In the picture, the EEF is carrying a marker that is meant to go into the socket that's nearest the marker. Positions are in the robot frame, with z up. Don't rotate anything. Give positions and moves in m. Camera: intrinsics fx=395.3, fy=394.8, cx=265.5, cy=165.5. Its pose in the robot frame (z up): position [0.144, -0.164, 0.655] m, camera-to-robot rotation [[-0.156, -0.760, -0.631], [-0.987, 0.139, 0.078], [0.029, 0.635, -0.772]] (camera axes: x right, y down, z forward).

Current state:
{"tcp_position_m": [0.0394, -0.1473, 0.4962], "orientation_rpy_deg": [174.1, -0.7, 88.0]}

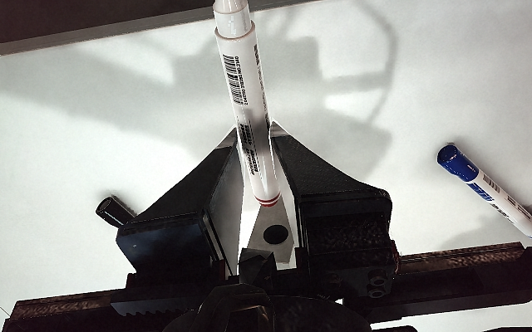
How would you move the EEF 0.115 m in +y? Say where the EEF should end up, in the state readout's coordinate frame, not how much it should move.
[0.0394, -0.0323, 0.4962]

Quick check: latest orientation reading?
[174.1, -0.7, 88.0]
